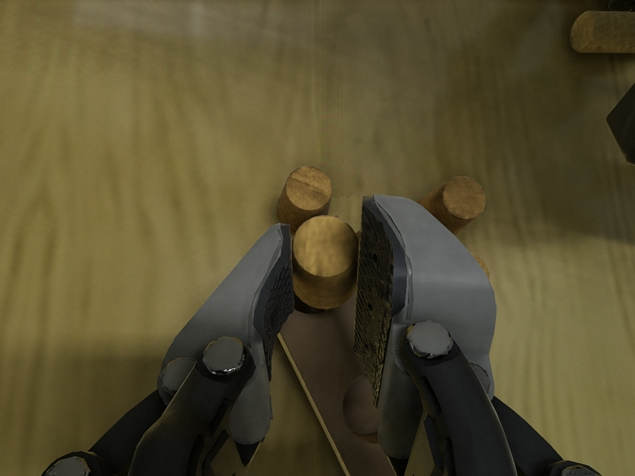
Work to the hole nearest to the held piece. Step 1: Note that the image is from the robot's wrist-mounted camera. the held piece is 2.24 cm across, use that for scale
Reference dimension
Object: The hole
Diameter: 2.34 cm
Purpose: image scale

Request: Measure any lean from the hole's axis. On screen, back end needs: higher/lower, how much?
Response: Lower, 7°
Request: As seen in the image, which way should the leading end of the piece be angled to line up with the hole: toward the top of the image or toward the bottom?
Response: top
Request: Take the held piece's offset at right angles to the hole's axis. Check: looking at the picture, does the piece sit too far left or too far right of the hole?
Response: Too far right
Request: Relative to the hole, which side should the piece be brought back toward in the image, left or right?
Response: Left
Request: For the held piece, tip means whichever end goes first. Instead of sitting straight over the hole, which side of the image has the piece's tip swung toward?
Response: Right
